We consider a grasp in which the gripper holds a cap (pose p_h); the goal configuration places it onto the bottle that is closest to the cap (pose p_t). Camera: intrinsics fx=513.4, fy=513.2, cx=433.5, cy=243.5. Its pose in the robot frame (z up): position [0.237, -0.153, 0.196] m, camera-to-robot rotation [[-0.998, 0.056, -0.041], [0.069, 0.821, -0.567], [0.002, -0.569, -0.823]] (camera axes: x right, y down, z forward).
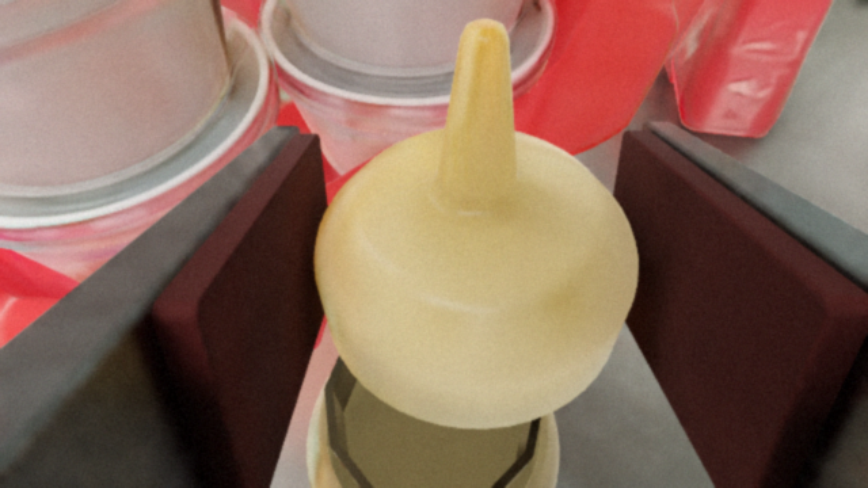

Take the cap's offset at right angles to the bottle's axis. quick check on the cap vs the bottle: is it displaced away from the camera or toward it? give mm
away from the camera, 9.9 mm
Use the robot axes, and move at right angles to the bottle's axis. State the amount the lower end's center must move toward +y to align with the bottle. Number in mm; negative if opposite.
9.0
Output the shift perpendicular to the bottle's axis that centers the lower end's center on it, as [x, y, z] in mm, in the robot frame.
[6.2, 9.0, 0.0]
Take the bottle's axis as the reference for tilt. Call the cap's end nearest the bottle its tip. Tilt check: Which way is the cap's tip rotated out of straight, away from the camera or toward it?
The tip is rotated 7° toward the camera.
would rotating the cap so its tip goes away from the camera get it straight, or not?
yes
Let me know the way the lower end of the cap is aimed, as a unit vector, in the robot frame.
[-0.01, 0.13, -0.99]
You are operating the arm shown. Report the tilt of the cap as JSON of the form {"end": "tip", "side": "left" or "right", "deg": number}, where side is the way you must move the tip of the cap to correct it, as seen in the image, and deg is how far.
{"end": "tip", "side": "left", "deg": 2}
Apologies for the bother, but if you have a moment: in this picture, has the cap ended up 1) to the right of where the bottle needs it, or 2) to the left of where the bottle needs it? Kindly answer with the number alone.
1
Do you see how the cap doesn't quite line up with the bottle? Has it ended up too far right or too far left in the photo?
It's ended up too far right.
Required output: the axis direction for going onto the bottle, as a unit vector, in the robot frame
[0.00, 0.00, -1.00]
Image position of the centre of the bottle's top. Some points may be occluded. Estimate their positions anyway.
(433, 393)
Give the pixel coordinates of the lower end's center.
(470, 294)
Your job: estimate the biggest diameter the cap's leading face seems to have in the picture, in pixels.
288
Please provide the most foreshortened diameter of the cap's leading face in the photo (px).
234
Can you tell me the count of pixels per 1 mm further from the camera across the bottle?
5.9
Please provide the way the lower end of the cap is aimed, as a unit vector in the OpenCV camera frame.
[0.02, 0.67, 0.74]
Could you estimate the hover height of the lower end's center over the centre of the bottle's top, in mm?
16.8
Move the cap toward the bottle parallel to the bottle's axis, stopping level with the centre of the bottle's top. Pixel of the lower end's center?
(464, 340)
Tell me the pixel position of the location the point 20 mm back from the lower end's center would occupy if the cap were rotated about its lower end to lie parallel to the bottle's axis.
(480, 212)
